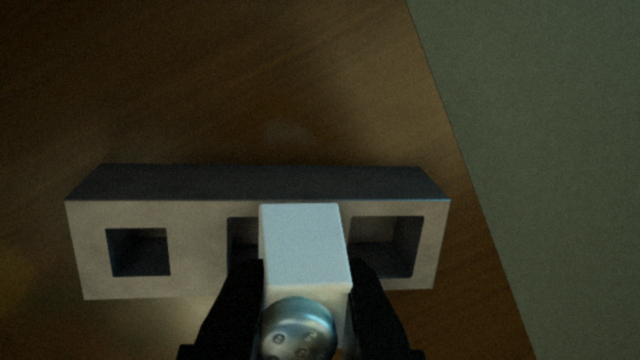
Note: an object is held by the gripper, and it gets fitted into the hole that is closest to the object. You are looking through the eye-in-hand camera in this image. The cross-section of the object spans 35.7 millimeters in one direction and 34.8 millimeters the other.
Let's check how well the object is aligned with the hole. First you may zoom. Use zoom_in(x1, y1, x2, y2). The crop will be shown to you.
zoom_in(140, 120, 380, 360)
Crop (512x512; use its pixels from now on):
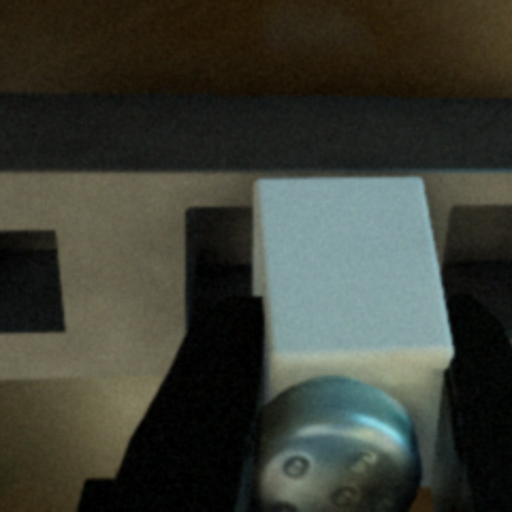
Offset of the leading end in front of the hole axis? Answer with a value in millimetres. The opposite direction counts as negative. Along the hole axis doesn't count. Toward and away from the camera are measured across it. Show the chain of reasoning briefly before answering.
Leading end at [335, 248], hole at [268, 278]
Gap along the axis ≈ 1.0 mm
Pushed straight in, it lands at [335, 245]
Its miss has a component of 26.7 px toward the viewer
Scale that way ≈ 3.97 px/mm
Offset = 26.7 / 3.97 = 6.7 mm
So: +6.7
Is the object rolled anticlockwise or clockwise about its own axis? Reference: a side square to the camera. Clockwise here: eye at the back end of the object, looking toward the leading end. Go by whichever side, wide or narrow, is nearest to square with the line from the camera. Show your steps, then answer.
Across its leading end, its midline runs from [251, 250] to [417, 246]
Square to the camera, that would run from [251, 257] to [417, 239]
So it's rolled about 6° clockwise
So: Clockwise
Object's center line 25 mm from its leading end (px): [342, 317]
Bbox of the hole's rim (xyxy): [181, 205, 355, 348]
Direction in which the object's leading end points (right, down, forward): [-0.10, -0.40, 0.91]
